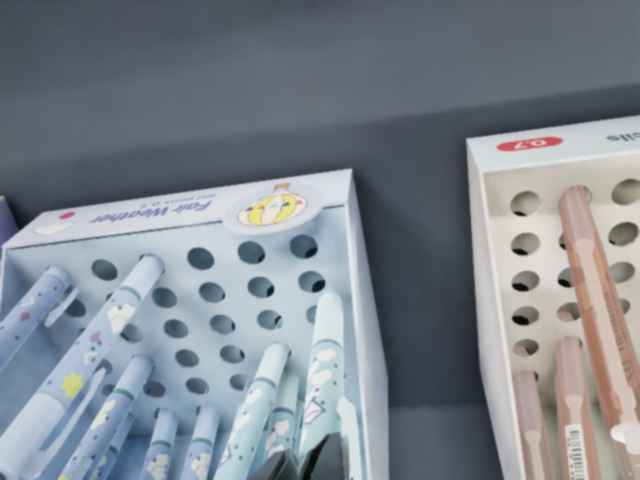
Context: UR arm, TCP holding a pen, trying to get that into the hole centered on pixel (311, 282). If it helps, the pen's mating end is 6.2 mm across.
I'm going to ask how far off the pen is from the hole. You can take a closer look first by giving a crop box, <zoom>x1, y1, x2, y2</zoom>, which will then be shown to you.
<zoom>280, 250, 380, 350</zoom>
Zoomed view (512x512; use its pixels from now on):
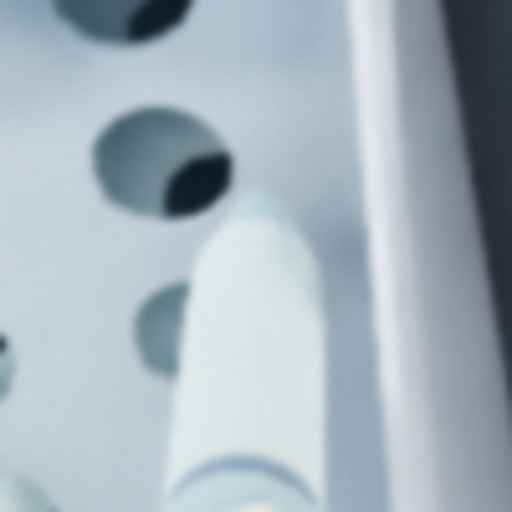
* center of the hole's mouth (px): x=161, y=167
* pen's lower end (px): x=260, y=198
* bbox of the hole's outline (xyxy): [90, 106, 233, 227]
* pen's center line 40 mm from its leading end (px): x=247, y=447
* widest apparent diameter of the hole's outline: 143 px
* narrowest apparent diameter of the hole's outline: 120 px
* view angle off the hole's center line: 33°
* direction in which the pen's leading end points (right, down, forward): [0.04, -0.34, 0.94]
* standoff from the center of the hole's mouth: 3.5 mm
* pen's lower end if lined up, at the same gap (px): x=157, y=190
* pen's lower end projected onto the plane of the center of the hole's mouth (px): x=263, y=175
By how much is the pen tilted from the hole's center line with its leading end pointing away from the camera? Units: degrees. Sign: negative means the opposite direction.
9
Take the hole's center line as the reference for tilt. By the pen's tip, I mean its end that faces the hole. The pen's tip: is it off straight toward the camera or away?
Away, by 9°.
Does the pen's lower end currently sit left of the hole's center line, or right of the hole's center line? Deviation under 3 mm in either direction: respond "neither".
right
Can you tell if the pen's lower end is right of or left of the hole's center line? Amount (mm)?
right, 8.3 mm
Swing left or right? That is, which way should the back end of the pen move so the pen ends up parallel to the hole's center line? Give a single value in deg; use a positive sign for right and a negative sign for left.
-1
